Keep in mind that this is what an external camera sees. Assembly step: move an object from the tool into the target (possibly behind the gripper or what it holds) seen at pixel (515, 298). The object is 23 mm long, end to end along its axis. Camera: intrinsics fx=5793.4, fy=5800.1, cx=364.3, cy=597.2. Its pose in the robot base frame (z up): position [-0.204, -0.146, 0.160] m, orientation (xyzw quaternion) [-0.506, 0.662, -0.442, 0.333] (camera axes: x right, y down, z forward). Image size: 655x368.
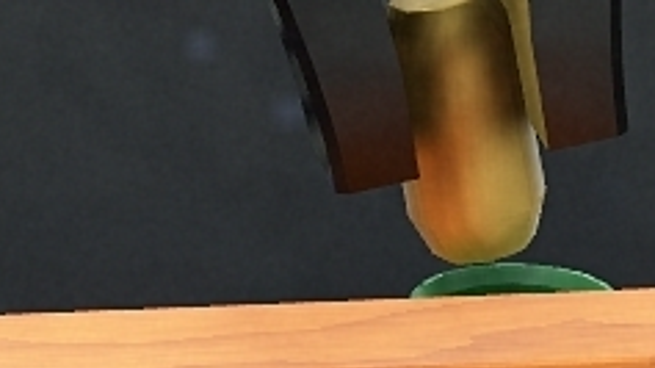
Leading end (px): [485, 246]
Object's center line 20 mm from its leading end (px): [443, 26]
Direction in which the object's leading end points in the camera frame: [0.18, 0.90, 0.40]
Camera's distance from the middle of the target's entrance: 49.3 cm
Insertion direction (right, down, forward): [-0.01, 0.92, 0.39]
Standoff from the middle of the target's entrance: 3 mm
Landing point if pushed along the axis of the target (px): [484, 282]
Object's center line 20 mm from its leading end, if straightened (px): [488, 21]
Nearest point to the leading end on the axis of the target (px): [515, 261]
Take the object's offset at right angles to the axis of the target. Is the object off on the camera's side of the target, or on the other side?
the other side
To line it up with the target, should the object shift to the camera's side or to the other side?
the camera's side
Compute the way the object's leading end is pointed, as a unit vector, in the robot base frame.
[-0.04, -0.19, -0.98]
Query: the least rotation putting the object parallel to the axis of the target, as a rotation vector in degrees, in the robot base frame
[11, -2, 0]
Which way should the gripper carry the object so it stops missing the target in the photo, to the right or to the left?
It should carry it to the right.
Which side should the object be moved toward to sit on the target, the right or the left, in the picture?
right
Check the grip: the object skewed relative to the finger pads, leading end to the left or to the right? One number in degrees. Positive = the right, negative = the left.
0
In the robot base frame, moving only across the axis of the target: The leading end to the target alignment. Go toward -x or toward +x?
-x
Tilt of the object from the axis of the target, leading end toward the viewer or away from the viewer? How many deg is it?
Away, 1 degree
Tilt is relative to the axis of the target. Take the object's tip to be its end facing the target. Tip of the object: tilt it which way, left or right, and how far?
11° to the left
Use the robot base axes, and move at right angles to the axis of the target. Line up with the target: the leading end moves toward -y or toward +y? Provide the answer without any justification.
-y
